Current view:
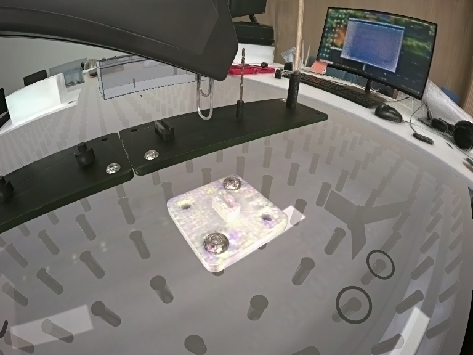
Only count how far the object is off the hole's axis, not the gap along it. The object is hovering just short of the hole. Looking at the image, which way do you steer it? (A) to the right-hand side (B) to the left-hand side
A
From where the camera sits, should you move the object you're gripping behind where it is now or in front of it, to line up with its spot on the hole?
In front
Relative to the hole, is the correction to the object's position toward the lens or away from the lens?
Toward the lens
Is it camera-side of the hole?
No.
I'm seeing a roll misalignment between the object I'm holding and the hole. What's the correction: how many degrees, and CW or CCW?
9° CW
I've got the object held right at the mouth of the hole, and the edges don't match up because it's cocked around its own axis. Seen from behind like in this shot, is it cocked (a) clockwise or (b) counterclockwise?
b
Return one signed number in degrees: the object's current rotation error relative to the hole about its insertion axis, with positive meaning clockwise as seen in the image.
-9
